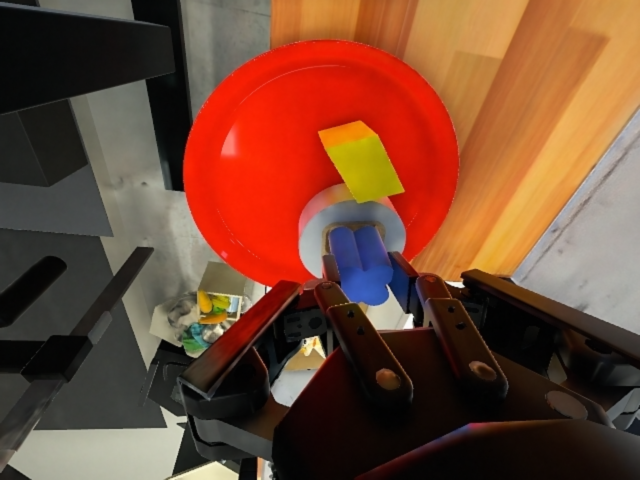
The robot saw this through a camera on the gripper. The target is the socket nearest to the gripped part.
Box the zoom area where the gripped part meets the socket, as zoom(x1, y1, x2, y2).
zoom(290, 180, 420, 310)
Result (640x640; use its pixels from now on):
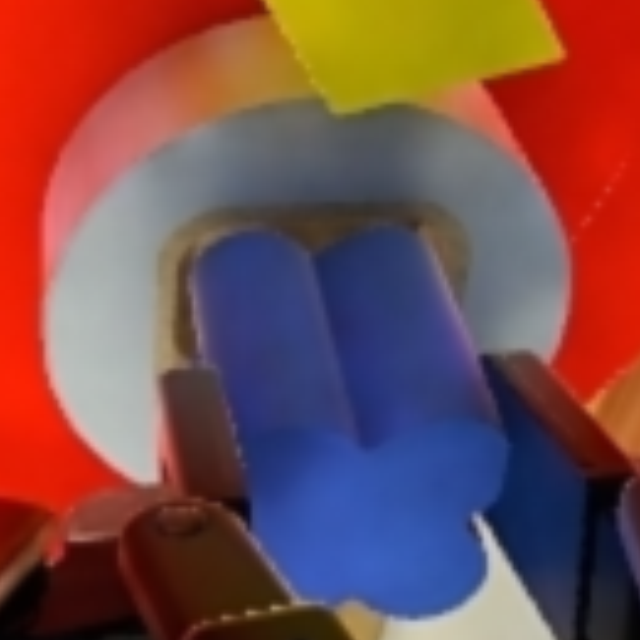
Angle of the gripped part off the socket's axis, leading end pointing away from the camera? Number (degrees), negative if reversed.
-1
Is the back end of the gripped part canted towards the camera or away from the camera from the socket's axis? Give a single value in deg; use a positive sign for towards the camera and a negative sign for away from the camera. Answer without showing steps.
-1
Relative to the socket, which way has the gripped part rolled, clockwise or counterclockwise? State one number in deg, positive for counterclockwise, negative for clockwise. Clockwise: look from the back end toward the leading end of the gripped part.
0
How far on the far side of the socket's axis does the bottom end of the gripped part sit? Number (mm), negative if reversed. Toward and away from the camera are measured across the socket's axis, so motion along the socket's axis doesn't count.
-3.7
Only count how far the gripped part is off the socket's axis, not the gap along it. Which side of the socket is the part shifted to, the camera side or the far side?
The camera side, 3.7 mm.
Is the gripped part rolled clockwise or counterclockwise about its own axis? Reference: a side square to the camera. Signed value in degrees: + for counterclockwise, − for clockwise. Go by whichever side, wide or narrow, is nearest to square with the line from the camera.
-16
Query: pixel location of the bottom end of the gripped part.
(308, 327)
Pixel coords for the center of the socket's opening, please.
(307, 332)
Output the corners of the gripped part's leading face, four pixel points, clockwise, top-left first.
(190, 229), (445, 223), (412, 414), (183, 422)
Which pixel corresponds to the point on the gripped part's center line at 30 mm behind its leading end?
(345, 474)
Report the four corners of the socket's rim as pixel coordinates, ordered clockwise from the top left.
(177, 222), (460, 215), (421, 429), (170, 437)
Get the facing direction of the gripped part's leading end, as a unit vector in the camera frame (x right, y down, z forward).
[-0.06, -0.61, 0.79]
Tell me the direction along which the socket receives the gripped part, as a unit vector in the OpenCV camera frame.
[-0.07, -0.59, 0.80]
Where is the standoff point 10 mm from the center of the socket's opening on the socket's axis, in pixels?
(319, 375)
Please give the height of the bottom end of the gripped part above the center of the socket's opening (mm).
3.4 mm
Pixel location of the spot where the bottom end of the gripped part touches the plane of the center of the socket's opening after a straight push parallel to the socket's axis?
(304, 313)
